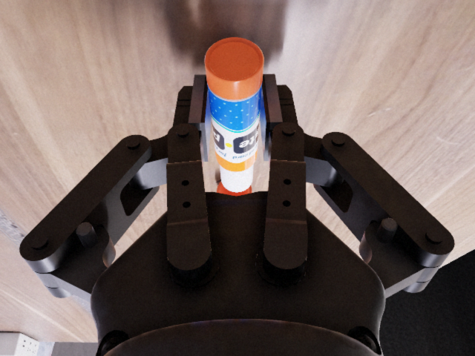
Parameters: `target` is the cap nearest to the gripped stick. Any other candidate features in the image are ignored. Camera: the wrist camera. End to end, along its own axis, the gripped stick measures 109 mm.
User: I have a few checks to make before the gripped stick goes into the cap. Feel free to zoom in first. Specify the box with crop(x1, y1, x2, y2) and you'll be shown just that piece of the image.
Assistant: crop(140, 80, 320, 260)
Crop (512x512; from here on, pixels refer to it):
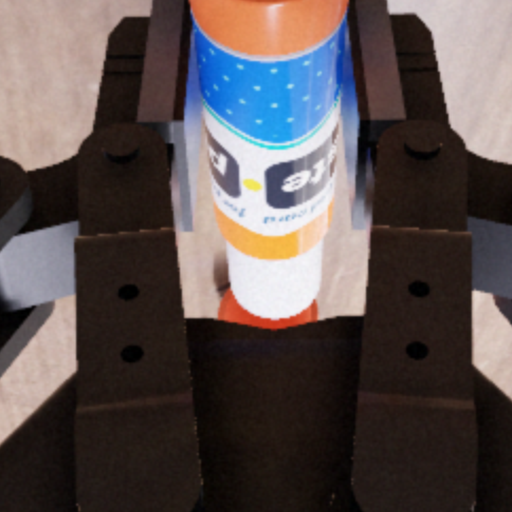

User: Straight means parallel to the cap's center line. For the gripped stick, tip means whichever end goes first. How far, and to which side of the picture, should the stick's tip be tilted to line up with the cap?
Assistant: 3° to the right

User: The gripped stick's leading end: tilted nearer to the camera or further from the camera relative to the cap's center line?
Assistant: further

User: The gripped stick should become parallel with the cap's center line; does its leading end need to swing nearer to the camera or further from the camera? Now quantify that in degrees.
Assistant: nearer, 4 degrees

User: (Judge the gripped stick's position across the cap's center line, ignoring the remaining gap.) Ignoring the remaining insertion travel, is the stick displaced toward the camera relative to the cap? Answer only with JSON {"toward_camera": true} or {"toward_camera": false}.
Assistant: {"toward_camera": true}

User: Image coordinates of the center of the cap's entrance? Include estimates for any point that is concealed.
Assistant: (267, 313)

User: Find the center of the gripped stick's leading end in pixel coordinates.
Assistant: (275, 277)

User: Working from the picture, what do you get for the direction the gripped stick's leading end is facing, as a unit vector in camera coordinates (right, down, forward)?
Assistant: [0.01, 0.44, 0.90]

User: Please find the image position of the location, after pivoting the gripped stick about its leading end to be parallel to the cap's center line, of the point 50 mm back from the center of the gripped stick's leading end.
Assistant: (257, 146)

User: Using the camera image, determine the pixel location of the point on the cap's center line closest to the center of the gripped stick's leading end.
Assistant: (260, 264)

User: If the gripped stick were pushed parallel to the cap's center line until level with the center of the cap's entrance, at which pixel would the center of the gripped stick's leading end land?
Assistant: (281, 326)
